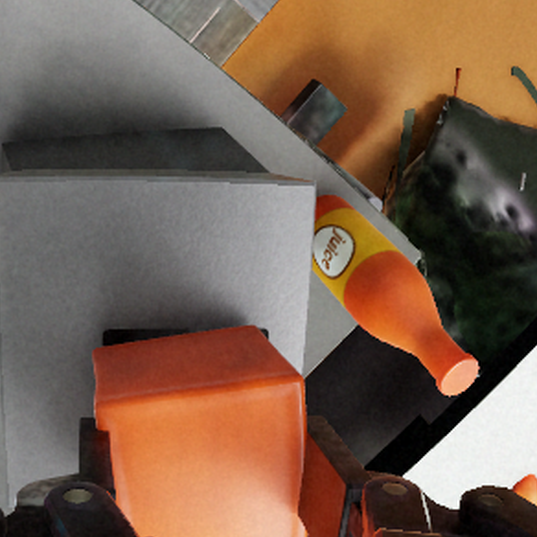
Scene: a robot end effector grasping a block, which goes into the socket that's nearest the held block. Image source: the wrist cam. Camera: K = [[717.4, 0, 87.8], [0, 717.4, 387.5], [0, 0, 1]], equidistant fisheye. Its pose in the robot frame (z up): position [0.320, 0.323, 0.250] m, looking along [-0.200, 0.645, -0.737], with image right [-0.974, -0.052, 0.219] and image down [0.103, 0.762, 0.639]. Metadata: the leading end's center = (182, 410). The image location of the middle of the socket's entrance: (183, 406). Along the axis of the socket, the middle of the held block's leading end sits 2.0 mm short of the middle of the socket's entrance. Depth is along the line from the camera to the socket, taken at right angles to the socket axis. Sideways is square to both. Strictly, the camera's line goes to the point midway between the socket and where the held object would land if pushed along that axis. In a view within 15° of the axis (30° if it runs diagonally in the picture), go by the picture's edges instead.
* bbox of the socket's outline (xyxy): [100, 328, 269, 479]
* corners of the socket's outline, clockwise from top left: (101, 328), (269, 328), (257, 477), (100, 479)
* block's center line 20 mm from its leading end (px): (192, 439)
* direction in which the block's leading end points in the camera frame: [-0.01, -0.35, 0.94]
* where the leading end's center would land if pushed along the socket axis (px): (181, 407)
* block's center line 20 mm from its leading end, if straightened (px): (192, 438)

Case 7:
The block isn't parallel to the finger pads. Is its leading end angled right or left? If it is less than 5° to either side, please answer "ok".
ok

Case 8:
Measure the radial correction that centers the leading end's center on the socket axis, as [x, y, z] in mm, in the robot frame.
[-0.6, -0.4, 0.0]

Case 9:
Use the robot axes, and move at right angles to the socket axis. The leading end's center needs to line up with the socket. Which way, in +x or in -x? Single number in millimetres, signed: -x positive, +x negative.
0.6

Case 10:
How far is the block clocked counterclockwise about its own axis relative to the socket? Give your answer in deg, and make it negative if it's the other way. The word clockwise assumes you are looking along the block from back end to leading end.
8

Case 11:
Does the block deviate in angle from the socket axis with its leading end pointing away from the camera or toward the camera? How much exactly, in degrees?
toward, 1°

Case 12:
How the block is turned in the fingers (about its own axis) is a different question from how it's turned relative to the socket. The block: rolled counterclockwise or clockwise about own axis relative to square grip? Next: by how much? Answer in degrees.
counterclockwise, 8°

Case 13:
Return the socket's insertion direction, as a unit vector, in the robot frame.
[-0.22, 0.35, -0.91]
